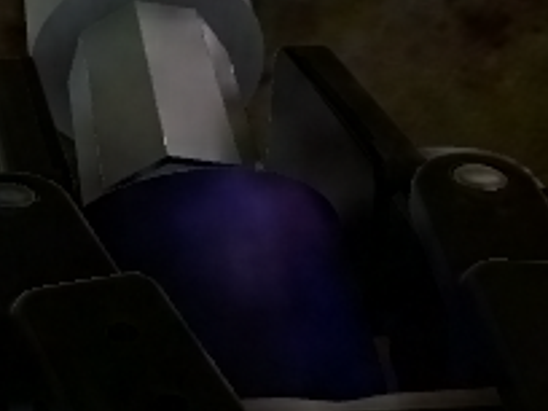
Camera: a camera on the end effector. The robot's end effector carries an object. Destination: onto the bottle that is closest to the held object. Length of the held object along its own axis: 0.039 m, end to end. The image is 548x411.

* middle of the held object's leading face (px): (190, 251)
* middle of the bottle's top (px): (182, 228)
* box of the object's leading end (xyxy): [44, 164, 339, 323]
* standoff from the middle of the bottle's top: 6.6 mm
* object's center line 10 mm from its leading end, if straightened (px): (203, 311)
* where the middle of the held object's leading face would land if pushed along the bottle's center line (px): (182, 214)
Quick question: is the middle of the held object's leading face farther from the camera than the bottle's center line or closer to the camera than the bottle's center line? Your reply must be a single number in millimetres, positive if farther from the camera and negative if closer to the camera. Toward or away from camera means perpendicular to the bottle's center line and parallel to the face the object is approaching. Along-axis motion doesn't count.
-2.2
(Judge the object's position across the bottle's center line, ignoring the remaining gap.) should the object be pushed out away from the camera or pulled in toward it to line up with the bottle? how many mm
pushed out away from the camera, 2.2 mm
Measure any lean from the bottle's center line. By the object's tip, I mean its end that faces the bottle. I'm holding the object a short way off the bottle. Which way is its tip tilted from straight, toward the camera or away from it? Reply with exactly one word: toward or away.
toward
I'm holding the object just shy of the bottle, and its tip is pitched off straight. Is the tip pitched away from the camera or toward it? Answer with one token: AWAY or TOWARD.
TOWARD
